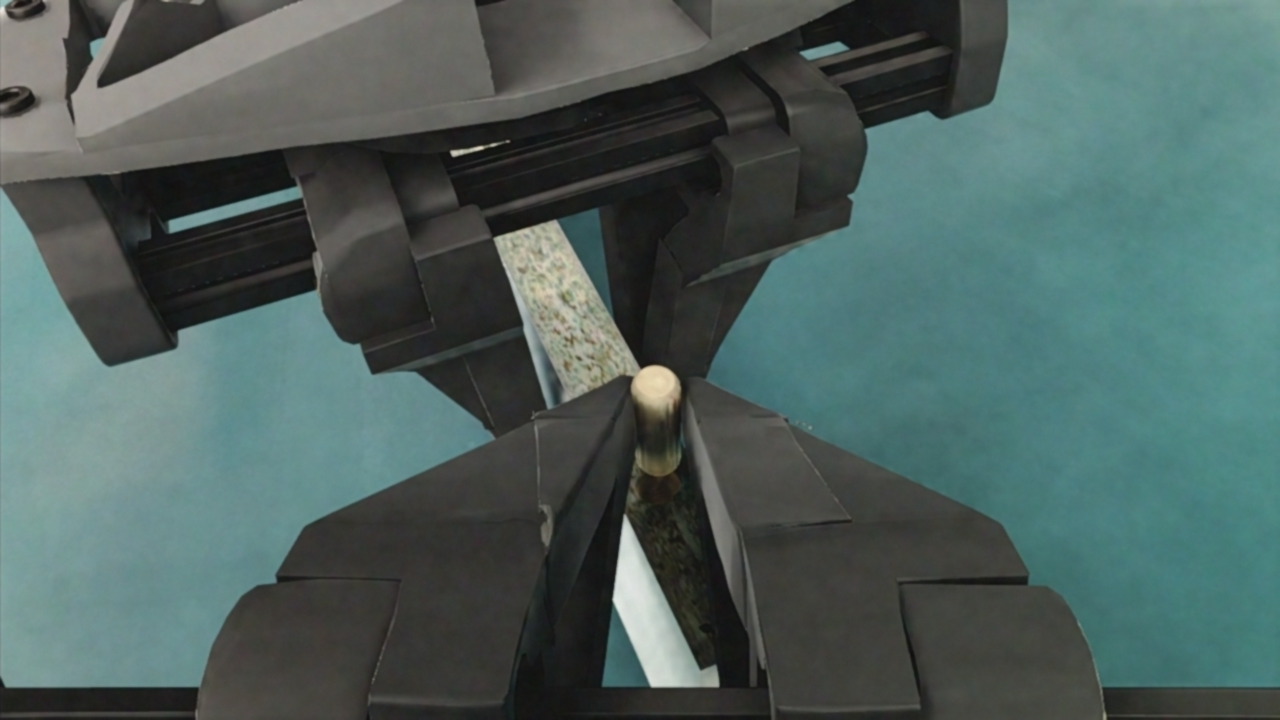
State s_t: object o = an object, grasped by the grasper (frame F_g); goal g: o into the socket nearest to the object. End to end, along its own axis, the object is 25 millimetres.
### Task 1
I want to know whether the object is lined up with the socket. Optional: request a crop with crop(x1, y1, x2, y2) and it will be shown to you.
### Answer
crop(560, 320, 800, 560)
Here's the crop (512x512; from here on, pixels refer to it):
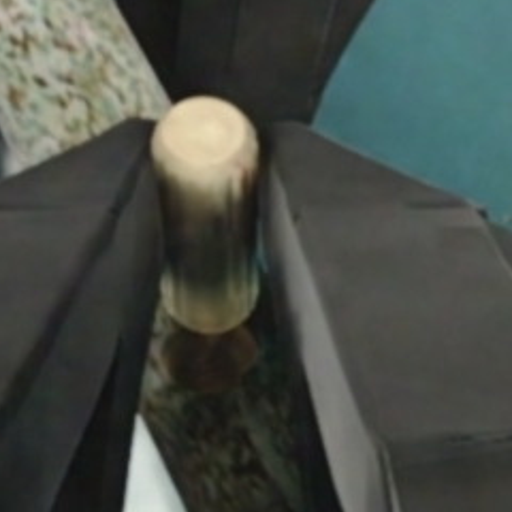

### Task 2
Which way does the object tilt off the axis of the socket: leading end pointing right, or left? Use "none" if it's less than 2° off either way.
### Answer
none

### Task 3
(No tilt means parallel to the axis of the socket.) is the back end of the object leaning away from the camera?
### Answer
no

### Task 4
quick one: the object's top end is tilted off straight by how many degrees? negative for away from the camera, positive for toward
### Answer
+6°

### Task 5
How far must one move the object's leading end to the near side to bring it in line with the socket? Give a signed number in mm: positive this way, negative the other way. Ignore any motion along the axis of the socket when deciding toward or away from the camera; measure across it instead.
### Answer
3

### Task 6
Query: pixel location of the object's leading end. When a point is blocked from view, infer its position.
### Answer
(209, 303)

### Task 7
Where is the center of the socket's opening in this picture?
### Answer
(211, 352)

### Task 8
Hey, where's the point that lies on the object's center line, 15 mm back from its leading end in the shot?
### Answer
(206, 201)

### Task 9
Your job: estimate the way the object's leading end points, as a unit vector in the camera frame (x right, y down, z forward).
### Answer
[0.03, 0.61, 0.79]

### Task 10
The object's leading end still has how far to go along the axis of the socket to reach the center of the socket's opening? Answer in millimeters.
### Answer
3 mm

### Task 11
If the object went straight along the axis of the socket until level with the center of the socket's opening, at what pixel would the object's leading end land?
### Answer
(210, 322)
